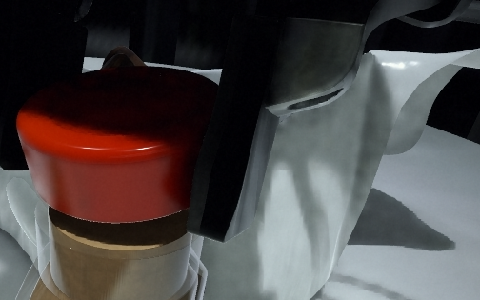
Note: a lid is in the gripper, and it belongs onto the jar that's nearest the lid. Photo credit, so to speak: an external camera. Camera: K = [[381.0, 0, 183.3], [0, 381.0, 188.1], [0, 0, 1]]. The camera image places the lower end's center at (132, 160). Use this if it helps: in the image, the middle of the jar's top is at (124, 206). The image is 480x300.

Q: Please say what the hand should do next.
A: Tilt the lid's top 10° right and 8° away from the camera, pivoting on its lower end. Shift the lid 1.4 mm left and 5.9 mm towards the camera. Then guide it straight on.
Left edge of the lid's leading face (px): (35, 167)
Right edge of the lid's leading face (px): (227, 154)
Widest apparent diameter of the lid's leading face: 196 px
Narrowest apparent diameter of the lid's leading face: 104 px
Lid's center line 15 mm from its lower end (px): (124, 99)
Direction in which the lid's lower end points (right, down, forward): [0.03, 0.80, 0.60]
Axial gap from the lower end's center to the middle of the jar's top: 8.8 mm
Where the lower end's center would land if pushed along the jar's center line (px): (130, 193)
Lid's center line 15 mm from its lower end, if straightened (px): (137, 96)
